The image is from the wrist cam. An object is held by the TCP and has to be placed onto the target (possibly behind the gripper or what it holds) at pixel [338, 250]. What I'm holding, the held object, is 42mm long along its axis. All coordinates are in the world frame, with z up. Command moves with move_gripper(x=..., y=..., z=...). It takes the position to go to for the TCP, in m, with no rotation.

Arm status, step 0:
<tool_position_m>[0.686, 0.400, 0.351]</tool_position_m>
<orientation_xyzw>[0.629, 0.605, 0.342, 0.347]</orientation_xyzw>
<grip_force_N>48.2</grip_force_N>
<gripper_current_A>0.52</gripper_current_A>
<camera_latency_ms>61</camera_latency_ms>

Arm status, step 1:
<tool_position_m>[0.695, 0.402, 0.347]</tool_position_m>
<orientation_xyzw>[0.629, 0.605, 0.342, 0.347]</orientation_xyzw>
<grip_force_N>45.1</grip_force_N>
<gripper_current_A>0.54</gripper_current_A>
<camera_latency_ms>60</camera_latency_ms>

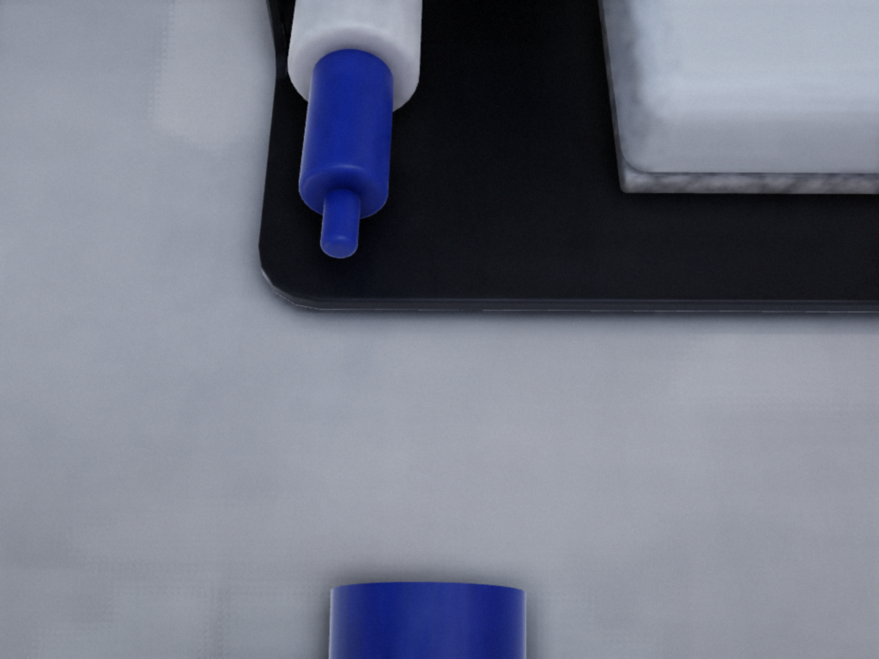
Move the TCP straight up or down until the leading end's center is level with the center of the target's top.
move_gripper(x=0.695, y=0.402, z=0.307)
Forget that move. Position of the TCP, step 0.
[0.686, 0.400, 0.351]
